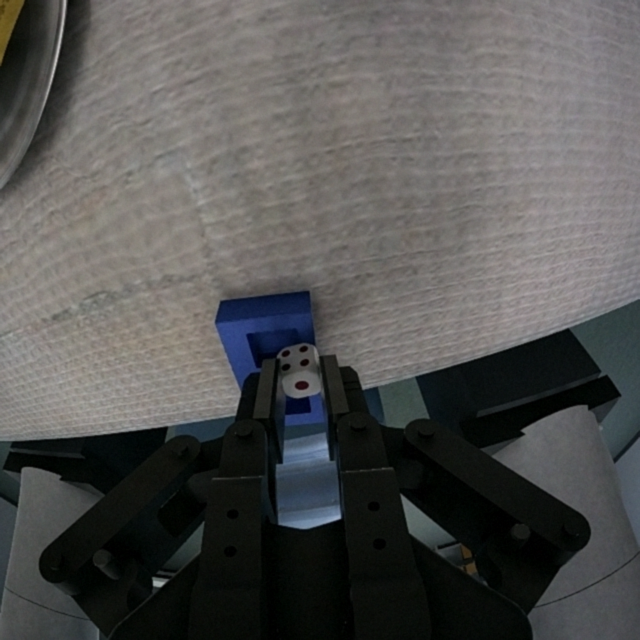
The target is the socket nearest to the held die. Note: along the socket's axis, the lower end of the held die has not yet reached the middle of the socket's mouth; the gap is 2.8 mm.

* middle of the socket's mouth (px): (275, 349)
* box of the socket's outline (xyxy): [245, 327, 303, 368]
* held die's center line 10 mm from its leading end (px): (301, 374)
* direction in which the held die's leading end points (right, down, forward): [-0.09, -0.62, 0.78]
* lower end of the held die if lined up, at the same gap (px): (275, 354)
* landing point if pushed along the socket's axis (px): (299, 352)
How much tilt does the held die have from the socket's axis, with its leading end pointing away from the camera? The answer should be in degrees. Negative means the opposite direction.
+1
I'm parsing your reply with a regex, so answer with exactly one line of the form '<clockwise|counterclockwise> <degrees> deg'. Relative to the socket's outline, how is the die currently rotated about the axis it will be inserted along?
counterclockwise 10 deg
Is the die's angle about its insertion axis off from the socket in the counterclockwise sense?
Yes.
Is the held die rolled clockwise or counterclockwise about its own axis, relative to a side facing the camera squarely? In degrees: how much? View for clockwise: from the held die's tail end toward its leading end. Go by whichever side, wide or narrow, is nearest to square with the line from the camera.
15 degrees counterclockwise
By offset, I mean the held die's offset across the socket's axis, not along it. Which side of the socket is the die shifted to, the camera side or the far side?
The far side, 2.0 mm.
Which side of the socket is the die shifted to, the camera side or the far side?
The far side, 2.0 mm.
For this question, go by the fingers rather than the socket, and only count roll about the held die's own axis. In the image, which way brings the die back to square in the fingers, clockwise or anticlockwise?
clockwise
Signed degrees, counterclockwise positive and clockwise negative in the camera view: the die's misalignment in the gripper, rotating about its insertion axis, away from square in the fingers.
13°
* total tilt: 1 degree
